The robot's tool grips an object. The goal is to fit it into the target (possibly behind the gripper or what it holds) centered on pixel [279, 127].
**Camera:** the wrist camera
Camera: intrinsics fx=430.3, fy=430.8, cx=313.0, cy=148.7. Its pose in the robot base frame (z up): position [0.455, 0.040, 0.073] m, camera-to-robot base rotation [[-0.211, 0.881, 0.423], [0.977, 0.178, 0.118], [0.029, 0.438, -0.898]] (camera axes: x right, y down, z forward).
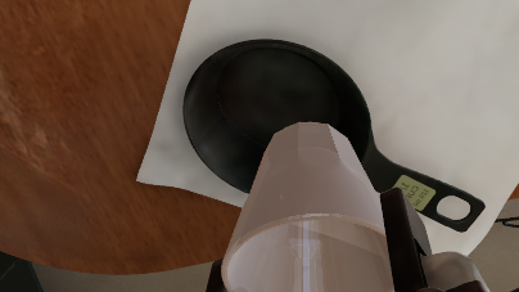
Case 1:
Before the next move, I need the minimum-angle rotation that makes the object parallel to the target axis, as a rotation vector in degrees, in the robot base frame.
[5, -15, 0]

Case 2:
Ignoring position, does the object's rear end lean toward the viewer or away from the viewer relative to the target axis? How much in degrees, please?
16° away

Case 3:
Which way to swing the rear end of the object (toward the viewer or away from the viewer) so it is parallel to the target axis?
toward

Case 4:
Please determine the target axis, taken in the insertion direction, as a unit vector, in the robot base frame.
[0.00, 0.00, -1.00]

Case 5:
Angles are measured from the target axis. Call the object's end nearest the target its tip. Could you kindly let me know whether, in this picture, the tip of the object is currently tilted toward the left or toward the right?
The tip is tilted toward the left.

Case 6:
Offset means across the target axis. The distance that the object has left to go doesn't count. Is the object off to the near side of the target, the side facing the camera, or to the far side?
near

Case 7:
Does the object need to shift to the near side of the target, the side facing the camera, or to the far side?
far

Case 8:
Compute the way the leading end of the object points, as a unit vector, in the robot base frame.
[-0.26, -0.08, -0.96]

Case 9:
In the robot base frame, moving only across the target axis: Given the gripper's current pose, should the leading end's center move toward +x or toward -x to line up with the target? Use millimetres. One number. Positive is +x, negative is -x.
4

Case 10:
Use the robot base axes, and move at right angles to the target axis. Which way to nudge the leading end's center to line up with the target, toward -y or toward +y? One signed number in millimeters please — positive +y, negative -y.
-13
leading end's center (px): (308, 153)
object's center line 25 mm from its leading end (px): (310, 199)
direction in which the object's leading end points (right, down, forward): [-0.05, -0.66, 0.75]
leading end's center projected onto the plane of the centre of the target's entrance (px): (306, 124)
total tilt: 16°
